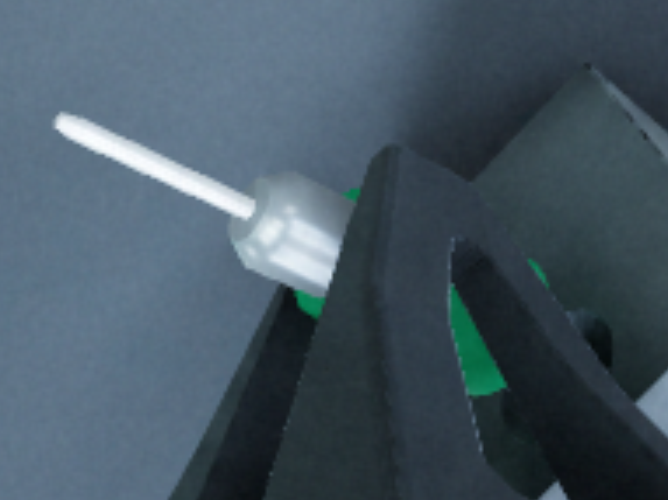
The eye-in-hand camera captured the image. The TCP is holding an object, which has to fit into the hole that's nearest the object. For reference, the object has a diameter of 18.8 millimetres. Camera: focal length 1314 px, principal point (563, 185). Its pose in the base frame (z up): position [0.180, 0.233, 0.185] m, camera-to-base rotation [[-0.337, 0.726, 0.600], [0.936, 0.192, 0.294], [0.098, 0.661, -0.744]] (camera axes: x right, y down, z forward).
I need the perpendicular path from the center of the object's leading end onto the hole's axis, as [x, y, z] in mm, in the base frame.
[-0.2, 0.1, 2.7]
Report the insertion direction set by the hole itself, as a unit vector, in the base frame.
[0.48, 0.88, 0.00]
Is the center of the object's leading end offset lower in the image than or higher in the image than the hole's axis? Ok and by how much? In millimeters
1 mm higher
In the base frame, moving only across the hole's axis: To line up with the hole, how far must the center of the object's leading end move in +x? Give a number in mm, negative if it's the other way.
0
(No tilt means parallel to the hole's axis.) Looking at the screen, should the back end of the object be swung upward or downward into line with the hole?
upward
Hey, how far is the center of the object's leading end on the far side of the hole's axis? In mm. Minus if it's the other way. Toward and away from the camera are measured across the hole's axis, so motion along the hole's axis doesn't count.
2
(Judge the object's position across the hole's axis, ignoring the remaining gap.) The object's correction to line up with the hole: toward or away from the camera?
Toward
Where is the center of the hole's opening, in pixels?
(555, 375)
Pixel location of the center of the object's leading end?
(504, 328)
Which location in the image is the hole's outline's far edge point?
(519, 351)
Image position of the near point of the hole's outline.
(595, 402)
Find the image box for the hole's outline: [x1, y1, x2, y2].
[501, 309, 613, 445]
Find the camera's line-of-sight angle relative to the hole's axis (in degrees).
52
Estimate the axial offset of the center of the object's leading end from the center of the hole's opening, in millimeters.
9
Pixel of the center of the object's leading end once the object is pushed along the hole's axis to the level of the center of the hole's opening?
(552, 361)
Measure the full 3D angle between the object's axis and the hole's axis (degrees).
7
